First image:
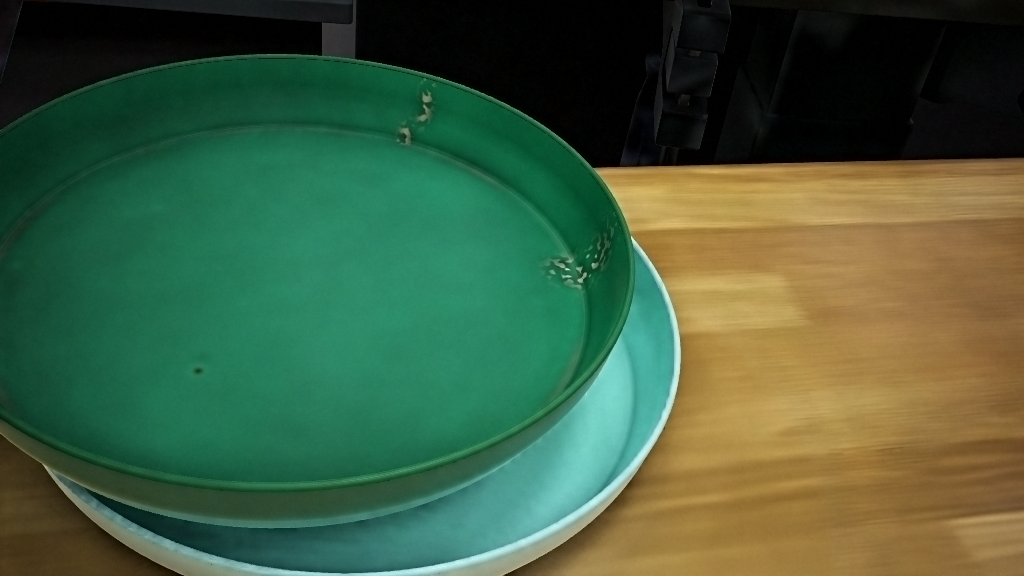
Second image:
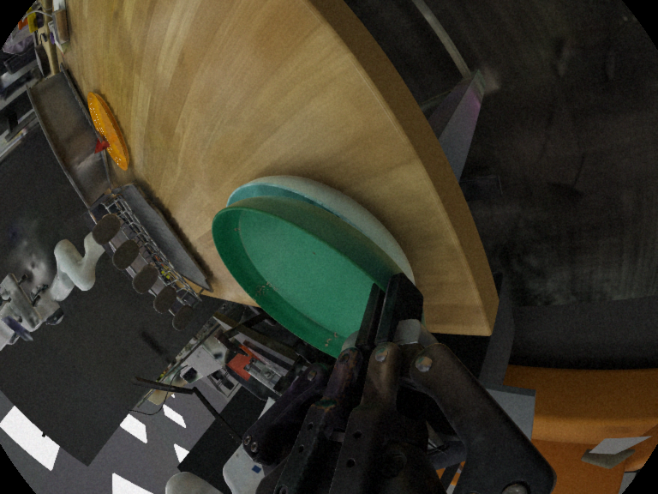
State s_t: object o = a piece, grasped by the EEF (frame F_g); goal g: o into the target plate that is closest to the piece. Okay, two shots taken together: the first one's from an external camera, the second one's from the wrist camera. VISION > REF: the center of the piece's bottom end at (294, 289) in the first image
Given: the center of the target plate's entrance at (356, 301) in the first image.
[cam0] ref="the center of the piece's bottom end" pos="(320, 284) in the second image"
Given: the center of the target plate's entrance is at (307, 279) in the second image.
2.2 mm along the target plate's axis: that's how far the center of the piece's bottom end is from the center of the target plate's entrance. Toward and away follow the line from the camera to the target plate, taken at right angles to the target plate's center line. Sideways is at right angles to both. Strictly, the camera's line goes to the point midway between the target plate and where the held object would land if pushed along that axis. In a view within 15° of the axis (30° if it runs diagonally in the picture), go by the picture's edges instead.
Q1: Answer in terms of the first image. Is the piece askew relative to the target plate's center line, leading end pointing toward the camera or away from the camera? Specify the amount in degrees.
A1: toward, 1°
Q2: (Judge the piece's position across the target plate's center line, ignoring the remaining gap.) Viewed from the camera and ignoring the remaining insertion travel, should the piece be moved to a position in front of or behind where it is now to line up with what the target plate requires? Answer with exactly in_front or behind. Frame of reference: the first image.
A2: in_front
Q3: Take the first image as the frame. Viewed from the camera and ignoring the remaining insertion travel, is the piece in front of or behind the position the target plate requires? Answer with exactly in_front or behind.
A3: behind
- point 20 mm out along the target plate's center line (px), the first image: (357, 245)
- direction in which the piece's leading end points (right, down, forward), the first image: [-0.11, 0.77, 0.63]
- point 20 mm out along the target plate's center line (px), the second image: (292, 297)
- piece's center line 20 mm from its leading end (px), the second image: (306, 304)
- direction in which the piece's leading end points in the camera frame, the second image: [0.52, -0.67, 0.53]
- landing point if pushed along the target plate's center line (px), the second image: (322, 282)
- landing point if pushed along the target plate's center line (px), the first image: (295, 295)
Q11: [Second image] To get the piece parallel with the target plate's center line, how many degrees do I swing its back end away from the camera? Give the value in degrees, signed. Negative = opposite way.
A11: 0
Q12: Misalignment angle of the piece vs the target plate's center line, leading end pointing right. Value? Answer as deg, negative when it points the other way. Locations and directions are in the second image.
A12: -1
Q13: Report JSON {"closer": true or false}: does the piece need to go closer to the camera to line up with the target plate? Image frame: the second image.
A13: {"closer": false}
